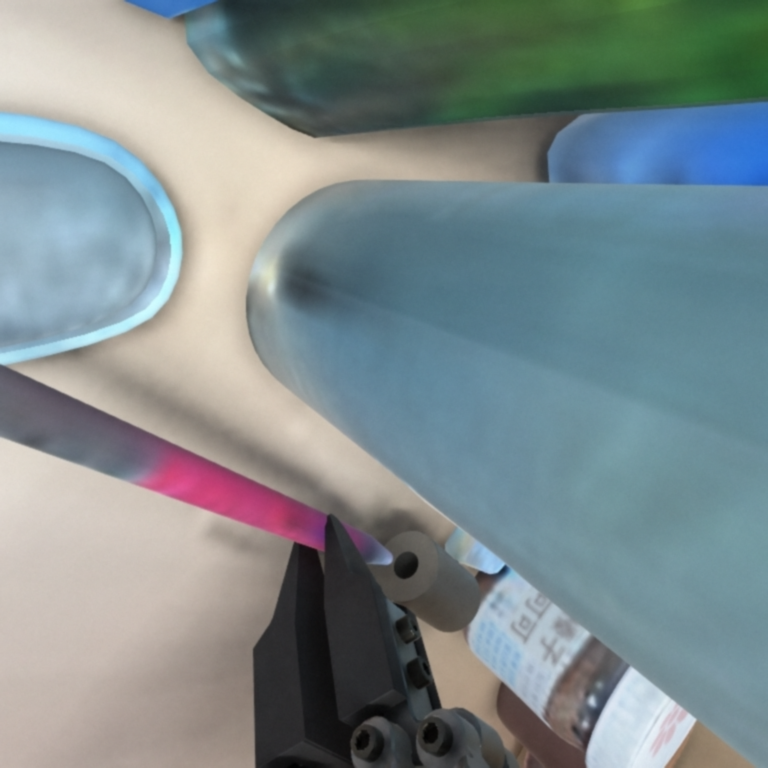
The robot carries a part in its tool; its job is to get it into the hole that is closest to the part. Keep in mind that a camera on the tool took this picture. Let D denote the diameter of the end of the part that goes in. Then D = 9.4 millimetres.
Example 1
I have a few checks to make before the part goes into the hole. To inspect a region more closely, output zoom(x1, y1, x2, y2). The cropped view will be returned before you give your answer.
zoom(350, 500, 450, 600)
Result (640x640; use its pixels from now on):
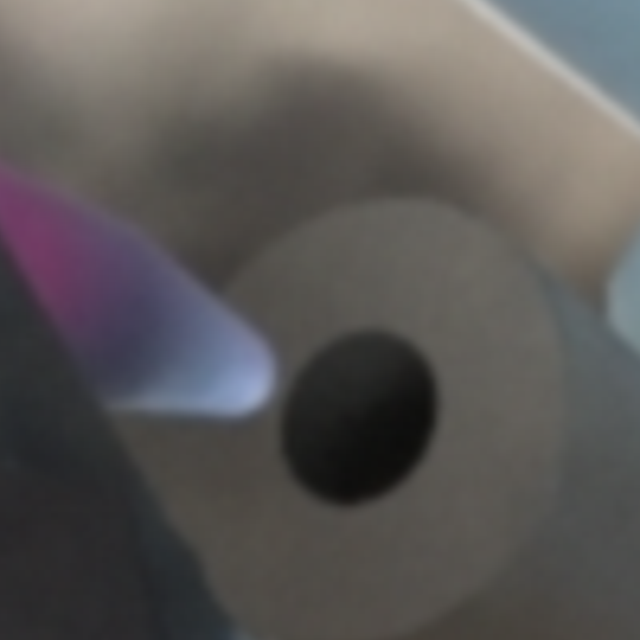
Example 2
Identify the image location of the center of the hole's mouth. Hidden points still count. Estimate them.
(358, 416)
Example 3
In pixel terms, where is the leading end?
(239, 372)
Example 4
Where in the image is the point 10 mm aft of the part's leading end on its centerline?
(159, 340)
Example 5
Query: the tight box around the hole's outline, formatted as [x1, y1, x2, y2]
[280, 329, 438, 505]
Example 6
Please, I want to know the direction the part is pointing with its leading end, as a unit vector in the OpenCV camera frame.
[0.42, 0.42, 0.80]
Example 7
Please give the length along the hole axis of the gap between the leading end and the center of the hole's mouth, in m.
0.0117
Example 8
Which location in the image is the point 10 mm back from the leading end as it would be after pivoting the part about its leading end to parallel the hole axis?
(147, 305)
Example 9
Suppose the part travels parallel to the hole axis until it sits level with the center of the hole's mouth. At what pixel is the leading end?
(338, 445)
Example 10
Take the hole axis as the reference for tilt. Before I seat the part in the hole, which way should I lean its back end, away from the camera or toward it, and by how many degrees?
Away from the camera, by 10 degrees.
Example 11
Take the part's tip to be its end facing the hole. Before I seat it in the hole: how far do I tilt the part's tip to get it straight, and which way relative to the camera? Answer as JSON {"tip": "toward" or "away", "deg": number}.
{"tip": "toward", "deg": 10}
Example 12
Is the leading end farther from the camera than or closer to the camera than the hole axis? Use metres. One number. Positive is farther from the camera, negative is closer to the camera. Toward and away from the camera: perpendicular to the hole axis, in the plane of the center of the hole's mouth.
0.0000
